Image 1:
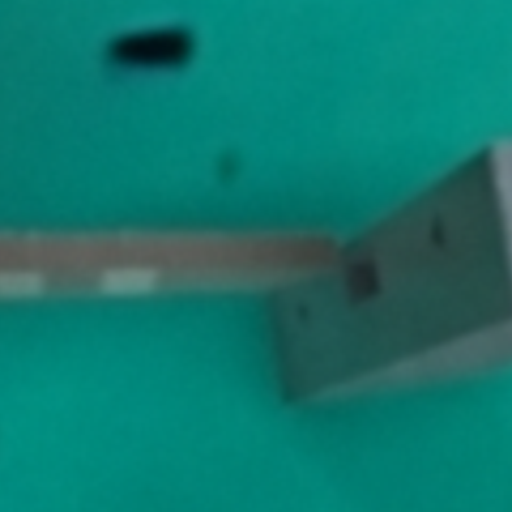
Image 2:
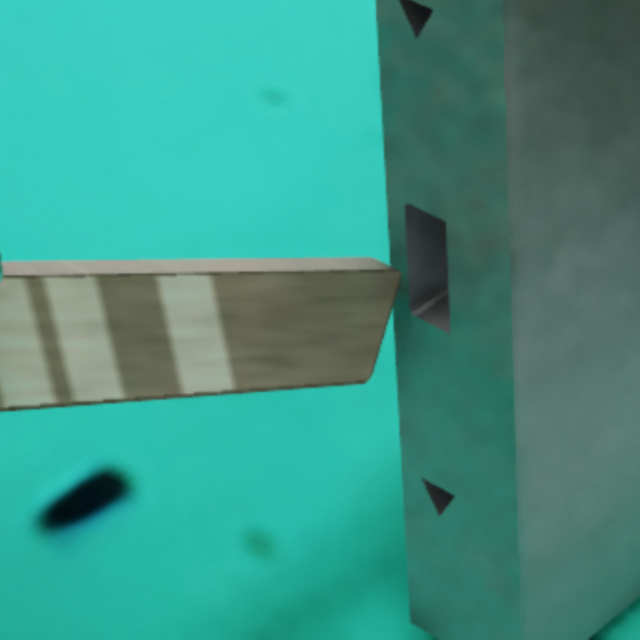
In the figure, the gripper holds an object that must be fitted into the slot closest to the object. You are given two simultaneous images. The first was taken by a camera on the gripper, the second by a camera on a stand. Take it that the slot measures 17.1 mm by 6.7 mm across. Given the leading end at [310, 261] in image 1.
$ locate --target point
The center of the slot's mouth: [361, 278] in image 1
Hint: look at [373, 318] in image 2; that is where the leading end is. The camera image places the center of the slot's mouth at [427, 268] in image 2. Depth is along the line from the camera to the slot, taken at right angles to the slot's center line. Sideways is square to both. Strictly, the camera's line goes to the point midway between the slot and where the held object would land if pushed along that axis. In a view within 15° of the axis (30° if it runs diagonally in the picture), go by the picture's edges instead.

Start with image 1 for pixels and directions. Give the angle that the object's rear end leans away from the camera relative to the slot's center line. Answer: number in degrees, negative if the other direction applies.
-28
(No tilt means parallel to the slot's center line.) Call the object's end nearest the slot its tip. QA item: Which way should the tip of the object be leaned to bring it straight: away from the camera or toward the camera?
The tip should be leaned 28° toward the camera.
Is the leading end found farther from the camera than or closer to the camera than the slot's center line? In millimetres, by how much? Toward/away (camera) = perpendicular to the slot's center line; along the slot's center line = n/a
7.3 mm farther
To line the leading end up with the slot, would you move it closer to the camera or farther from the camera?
closer
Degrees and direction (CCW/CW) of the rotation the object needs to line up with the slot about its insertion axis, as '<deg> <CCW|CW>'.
2 CW
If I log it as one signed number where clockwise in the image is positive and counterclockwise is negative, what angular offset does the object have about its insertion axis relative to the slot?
-2°
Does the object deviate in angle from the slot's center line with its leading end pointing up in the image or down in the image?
down
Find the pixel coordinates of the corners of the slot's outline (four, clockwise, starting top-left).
[342, 266], [373, 246], [381, 292], [349, 309]
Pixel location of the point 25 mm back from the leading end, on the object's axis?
[179, 263]
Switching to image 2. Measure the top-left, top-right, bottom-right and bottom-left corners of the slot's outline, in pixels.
[404, 201], [445, 221], [450, 334], [410, 313]
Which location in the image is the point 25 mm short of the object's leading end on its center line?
[236, 324]
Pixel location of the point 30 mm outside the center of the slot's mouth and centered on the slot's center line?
[255, 387]
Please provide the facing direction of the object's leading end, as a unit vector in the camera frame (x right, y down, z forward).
[0.67, 0.00, 0.75]
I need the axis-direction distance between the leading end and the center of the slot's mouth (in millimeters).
5.3
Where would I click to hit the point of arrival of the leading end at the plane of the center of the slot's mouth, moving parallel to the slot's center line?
[402, 298]
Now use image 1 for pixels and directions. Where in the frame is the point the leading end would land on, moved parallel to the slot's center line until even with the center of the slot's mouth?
[343, 256]
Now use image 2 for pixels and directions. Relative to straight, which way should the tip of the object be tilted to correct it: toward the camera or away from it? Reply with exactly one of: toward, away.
toward
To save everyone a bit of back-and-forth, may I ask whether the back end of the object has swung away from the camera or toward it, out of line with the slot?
Toward
